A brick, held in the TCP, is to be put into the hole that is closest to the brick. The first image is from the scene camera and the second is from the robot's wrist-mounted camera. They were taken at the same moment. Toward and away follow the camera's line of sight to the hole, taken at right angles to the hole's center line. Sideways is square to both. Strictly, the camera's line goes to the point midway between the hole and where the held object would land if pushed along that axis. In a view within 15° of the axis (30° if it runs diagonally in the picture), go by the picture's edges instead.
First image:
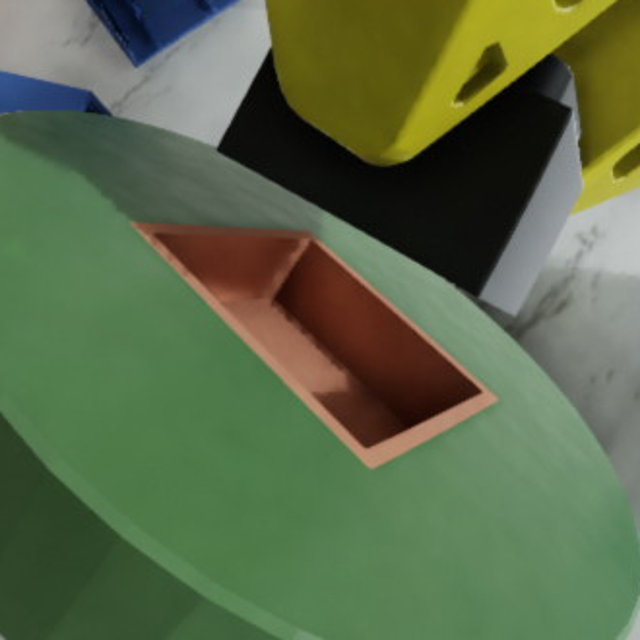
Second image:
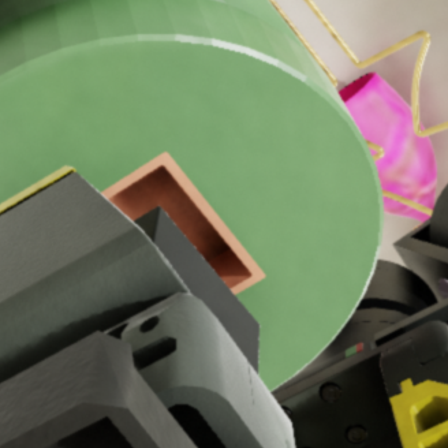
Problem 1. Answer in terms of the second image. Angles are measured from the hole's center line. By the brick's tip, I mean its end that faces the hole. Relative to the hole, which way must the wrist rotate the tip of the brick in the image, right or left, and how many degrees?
Left, 13.3 degrees
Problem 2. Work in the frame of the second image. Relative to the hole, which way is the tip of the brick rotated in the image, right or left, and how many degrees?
Right, 13.3 degrees
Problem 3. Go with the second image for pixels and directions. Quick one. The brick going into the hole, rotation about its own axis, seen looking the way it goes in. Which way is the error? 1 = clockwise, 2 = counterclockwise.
2
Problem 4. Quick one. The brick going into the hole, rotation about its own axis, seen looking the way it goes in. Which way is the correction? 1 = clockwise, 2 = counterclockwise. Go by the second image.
1
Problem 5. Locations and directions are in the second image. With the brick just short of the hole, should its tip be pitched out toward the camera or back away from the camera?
Out toward the camera
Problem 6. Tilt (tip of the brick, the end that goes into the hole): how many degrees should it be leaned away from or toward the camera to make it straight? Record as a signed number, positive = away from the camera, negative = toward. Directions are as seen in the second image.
-6.7°
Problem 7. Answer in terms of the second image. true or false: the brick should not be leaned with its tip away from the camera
true
